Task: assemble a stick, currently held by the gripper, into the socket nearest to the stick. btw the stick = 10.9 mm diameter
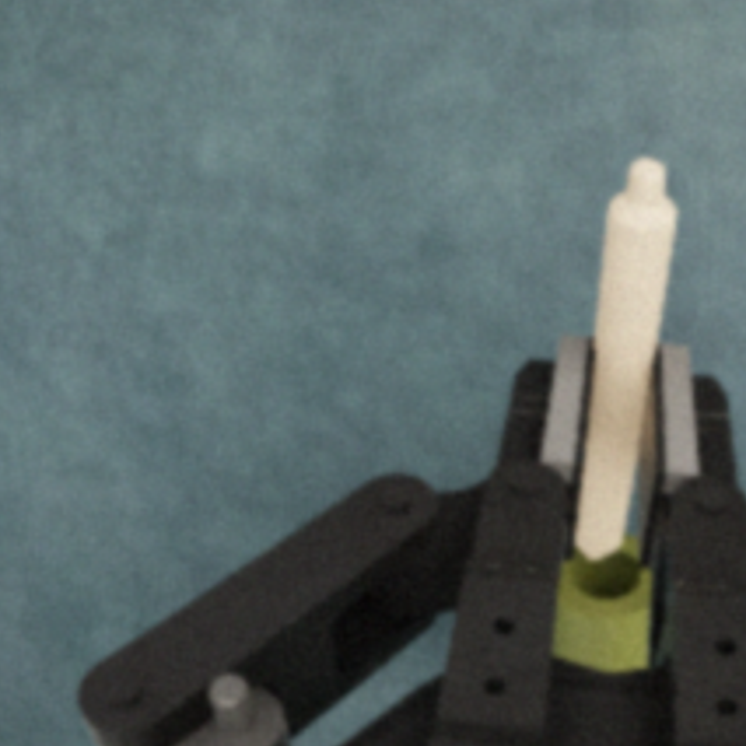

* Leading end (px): [594, 554]
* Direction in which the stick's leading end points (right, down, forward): [-0.03, 0.80, 0.60]

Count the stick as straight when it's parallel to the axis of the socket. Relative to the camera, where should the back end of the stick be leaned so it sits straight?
Away from the camera

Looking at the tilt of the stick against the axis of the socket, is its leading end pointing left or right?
Left

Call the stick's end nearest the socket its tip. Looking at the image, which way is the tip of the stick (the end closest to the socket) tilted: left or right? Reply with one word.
left
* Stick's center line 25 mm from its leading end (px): [605, 481]

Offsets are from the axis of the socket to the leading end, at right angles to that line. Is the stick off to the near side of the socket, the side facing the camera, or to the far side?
far

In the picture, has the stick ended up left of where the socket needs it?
Yes

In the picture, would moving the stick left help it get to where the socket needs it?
No
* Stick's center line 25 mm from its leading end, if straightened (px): [596, 470]
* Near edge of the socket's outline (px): [605, 599]
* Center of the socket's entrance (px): [606, 573]
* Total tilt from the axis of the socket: 8°
